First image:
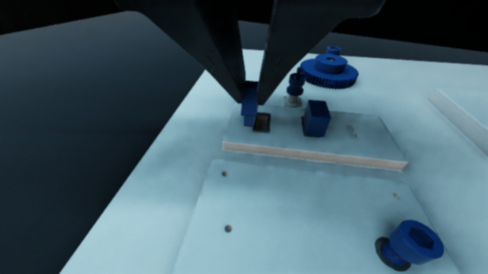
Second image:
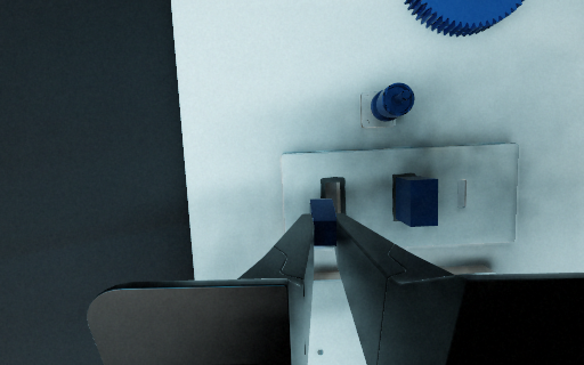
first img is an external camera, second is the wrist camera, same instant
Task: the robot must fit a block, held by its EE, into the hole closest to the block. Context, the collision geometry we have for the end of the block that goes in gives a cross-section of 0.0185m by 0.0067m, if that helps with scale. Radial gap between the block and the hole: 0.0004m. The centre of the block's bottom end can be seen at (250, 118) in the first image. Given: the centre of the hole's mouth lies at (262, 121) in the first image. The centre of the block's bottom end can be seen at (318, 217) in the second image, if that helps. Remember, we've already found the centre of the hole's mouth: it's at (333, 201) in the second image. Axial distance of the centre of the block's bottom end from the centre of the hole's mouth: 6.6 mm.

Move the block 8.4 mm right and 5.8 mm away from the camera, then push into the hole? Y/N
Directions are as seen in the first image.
Yes. It's already straight, so go ahead.
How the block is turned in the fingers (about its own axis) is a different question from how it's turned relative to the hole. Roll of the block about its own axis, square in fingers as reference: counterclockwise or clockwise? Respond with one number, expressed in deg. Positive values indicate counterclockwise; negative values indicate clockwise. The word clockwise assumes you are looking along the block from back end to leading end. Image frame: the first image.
-1
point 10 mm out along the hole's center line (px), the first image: (263, 110)
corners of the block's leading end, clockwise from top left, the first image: (248, 110), (256, 111), (253, 127), (243, 126)
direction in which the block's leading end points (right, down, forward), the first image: [0.00, 0.74, 0.67]
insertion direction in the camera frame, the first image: [-0.02, 0.74, 0.67]
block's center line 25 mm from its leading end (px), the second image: (324, 232)
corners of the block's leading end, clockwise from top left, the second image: (311, 198), (325, 198), (326, 236), (312, 236)
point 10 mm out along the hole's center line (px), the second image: (336, 205)
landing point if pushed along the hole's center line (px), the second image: (317, 214)
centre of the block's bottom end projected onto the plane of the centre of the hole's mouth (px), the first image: (250, 125)
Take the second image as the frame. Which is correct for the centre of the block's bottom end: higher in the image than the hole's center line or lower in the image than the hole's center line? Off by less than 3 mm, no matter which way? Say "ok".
lower
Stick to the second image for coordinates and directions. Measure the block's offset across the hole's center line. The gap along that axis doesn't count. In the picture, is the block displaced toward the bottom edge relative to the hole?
Yes
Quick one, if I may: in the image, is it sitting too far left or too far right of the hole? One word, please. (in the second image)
left
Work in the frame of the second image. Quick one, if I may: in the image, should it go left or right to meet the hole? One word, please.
right
